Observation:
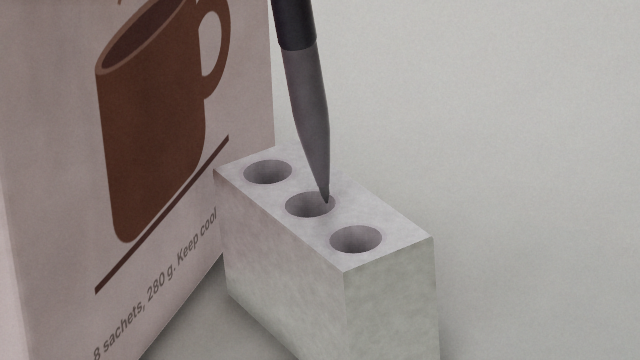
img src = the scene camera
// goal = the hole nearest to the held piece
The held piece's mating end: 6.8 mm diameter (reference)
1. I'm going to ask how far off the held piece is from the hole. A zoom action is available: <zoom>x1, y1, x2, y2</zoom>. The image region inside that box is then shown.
<zoom>190, 80, 380, 270</zoom>
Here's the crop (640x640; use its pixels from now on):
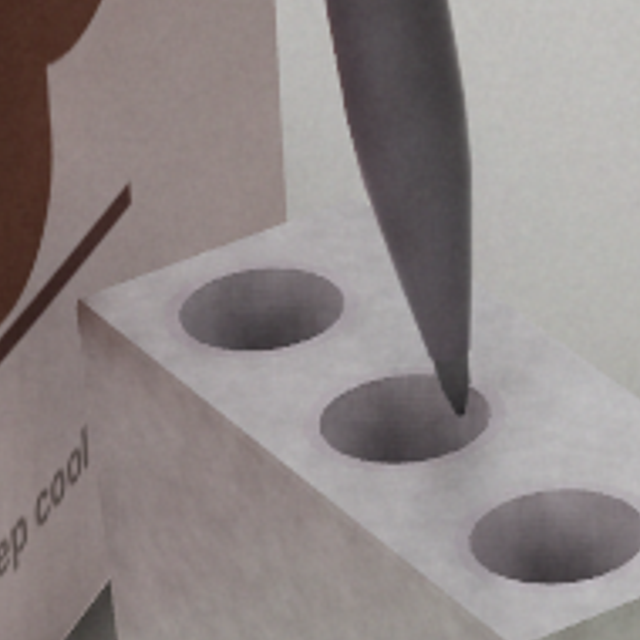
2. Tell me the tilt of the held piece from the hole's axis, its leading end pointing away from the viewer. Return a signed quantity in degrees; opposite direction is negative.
-2.1
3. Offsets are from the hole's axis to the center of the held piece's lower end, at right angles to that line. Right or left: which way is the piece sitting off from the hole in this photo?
right
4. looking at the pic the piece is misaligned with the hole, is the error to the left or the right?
to the right
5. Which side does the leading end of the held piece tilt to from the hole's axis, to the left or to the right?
right
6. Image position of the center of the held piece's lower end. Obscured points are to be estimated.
[460, 413]
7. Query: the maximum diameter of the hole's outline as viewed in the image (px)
172 px
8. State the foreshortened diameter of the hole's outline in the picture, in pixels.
88 px
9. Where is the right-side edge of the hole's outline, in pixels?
[491, 410]
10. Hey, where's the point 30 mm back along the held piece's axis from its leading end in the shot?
[393, 24]
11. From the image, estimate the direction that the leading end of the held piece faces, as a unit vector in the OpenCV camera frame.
[0.15, 0.87, 0.47]
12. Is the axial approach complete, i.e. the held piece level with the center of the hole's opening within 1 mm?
yes
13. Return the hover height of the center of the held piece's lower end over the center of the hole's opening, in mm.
0 mm
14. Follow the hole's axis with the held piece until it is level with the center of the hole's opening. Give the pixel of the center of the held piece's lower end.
[460, 414]
